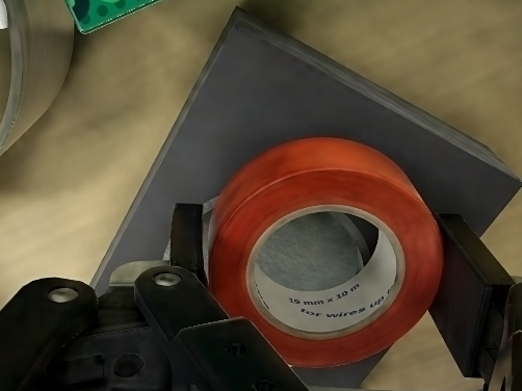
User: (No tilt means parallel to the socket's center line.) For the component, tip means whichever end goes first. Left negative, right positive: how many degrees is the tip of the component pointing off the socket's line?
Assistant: -1.9°
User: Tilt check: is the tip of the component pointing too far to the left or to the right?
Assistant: left
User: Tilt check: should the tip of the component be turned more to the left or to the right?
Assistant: right
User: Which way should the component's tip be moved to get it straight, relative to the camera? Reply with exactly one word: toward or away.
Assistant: away
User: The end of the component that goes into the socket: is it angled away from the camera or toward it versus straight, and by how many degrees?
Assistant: Toward the camera, 2.1°
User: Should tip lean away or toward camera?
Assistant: away
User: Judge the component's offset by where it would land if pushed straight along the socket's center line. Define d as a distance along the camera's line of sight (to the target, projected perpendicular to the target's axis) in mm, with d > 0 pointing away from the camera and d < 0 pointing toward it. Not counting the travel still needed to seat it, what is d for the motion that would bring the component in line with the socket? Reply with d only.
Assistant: 17.9
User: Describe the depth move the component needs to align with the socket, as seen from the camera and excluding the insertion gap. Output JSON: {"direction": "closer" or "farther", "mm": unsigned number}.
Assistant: {"direction": "farther", "mm": 17.9}
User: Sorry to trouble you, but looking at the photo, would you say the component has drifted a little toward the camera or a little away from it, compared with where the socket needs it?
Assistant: toward
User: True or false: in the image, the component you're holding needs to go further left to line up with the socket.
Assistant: True
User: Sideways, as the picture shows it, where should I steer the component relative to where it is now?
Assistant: Further left
